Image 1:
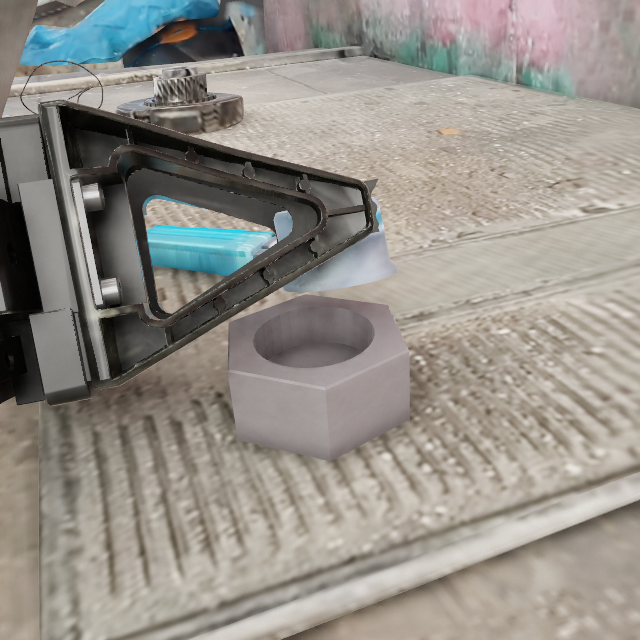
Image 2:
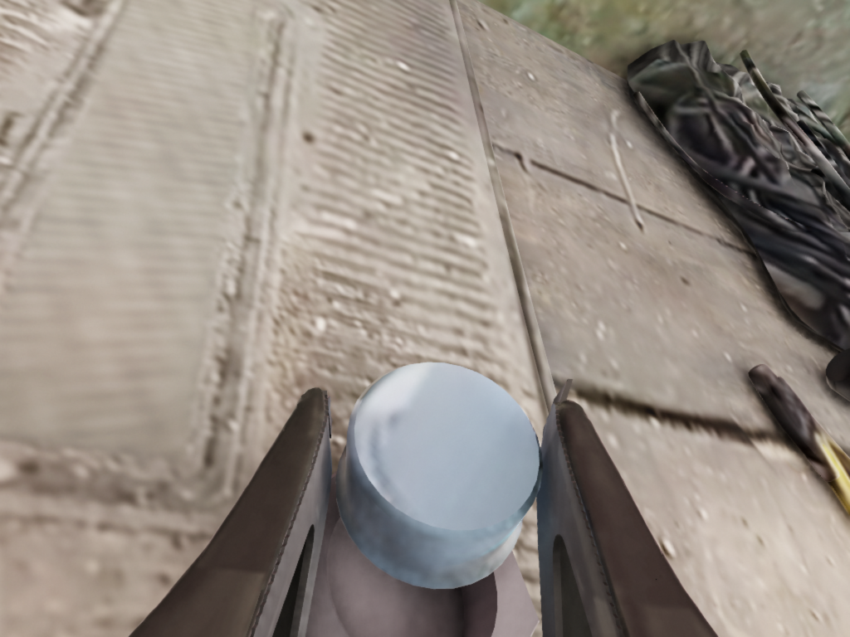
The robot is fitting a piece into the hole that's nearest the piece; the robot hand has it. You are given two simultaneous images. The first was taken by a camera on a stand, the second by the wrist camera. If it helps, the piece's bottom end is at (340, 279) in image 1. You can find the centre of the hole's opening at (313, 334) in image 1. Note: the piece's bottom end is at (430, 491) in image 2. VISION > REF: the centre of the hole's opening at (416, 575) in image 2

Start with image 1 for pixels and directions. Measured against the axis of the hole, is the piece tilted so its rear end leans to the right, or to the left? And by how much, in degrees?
left, 5°
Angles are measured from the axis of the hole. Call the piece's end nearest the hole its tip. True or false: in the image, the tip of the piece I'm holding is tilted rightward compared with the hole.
True
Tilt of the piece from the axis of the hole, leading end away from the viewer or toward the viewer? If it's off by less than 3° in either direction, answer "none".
toward
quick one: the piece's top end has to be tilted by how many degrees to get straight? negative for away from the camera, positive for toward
+16°
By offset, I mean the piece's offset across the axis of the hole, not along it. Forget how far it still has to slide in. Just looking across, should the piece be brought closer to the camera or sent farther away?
closer
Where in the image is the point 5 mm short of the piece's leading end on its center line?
(337, 262)
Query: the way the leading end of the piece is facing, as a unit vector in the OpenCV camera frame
[0.16, 0.97, 0.19]
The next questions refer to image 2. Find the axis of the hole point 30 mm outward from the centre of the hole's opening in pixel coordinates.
(506, 518)
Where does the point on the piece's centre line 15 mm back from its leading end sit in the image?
(448, 453)
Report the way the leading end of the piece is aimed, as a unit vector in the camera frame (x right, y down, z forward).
[-0.19, 0.63, 0.76]
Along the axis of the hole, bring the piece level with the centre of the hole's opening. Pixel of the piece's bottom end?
(396, 518)
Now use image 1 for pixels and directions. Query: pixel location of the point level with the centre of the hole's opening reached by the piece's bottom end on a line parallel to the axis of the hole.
(343, 321)
